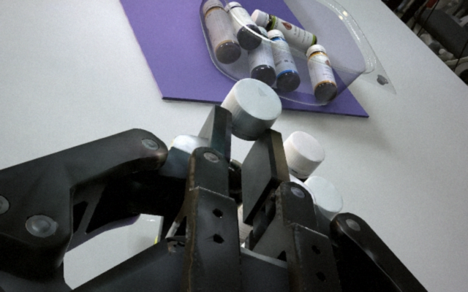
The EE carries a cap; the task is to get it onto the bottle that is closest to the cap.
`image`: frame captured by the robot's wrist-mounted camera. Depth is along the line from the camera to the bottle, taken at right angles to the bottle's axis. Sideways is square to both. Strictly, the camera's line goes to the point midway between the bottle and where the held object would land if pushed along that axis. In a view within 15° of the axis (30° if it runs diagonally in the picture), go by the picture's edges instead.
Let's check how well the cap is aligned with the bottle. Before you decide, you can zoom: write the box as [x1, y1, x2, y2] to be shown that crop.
[130, 90, 280, 240]
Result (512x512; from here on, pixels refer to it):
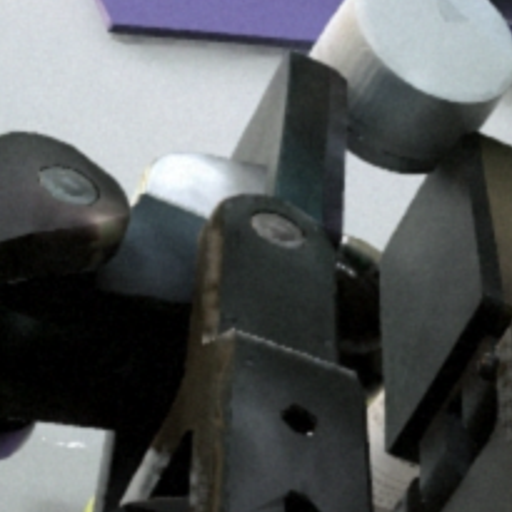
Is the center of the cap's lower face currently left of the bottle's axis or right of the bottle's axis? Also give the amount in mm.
10.4 mm left
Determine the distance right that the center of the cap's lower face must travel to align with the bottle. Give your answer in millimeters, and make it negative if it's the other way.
10.4
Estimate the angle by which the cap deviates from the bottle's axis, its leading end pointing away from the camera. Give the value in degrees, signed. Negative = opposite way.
9.3
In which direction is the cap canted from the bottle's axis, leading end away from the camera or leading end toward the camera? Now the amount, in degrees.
9.3° away
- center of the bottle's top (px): (356, 280)
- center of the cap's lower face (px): (386, 101)
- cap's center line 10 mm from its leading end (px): (423, 49)
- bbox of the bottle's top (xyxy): [302, 232, 410, 329]
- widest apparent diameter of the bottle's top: 123 px
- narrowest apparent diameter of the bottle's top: 77 px
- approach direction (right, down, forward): [-0.47, 0.65, 0.60]
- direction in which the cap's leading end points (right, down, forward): [-0.42, 0.56, 0.72]
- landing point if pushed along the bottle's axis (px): (284, 244)
